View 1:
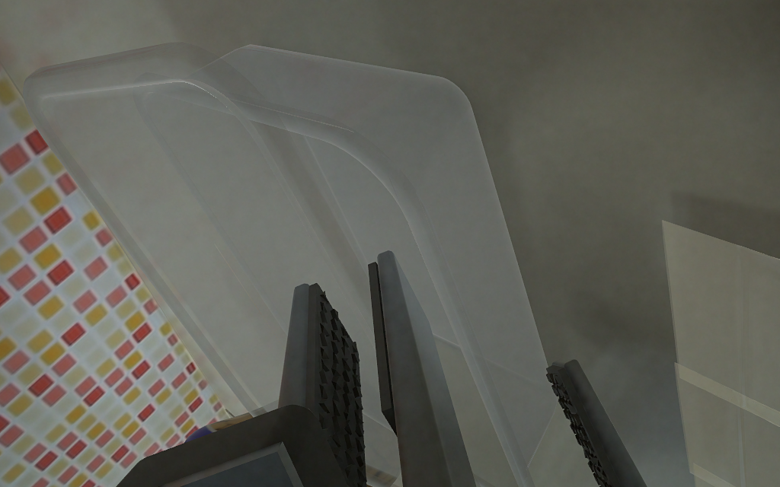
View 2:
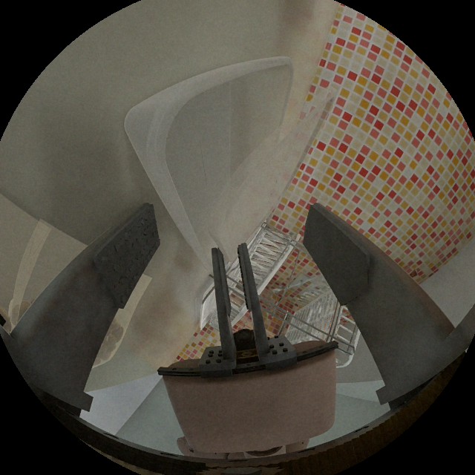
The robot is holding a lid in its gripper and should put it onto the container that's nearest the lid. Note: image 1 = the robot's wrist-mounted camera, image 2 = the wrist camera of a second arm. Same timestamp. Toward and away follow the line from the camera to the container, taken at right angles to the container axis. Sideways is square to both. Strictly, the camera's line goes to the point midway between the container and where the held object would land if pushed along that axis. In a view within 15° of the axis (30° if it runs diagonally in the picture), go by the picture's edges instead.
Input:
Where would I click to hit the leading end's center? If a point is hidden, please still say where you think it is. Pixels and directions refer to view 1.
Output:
(261, 306)

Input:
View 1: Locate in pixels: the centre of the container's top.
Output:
(341, 315)

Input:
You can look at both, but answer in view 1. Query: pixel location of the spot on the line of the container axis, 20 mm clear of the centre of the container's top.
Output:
(299, 360)

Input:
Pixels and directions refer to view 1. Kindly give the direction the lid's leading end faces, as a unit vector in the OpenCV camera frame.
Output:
[0.58, -0.63, 0.52]

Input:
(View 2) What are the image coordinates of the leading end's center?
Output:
(268, 195)

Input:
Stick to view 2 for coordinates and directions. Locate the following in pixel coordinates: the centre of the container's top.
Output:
(245, 184)

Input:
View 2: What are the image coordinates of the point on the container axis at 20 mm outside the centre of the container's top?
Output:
(269, 197)

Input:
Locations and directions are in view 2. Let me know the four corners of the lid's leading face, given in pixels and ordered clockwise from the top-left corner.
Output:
(195, 212), (337, 78), (282, 192), (228, 261)

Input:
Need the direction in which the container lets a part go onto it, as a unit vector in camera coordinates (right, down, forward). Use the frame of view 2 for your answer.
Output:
[-0.85, -0.50, 0.17]

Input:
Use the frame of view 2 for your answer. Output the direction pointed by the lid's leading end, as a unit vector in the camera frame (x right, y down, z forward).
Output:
[-0.79, -0.60, 0.13]

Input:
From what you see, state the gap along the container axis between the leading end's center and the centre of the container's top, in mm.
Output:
16.0 mm

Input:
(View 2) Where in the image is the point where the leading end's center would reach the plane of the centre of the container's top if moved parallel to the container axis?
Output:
(251, 186)

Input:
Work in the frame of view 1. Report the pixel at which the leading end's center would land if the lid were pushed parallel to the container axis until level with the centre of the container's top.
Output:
(296, 271)

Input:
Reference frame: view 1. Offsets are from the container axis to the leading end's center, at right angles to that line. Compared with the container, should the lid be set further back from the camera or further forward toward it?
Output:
Further back

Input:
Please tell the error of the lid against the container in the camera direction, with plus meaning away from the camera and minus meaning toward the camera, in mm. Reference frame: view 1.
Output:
-1.1 mm

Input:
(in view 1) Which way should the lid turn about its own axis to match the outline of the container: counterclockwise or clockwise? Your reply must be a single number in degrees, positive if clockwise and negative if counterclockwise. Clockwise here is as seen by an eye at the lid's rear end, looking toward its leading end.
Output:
9

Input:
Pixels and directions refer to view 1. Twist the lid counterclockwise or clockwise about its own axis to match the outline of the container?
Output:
Clockwise

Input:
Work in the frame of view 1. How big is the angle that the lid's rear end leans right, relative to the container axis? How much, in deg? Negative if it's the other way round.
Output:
0

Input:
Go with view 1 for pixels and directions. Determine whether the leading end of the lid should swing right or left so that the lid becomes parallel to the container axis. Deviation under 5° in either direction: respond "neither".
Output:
neither

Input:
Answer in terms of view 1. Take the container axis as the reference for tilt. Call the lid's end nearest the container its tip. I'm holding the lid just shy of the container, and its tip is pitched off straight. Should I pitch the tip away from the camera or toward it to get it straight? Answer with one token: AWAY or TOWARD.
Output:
TOWARD

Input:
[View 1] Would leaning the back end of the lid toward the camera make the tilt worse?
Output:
Yes

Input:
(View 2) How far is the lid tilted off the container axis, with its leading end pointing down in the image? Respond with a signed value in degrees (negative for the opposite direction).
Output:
-7

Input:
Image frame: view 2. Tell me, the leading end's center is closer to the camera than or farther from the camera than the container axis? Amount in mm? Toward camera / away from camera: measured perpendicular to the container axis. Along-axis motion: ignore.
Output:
Farther, 20.0 mm
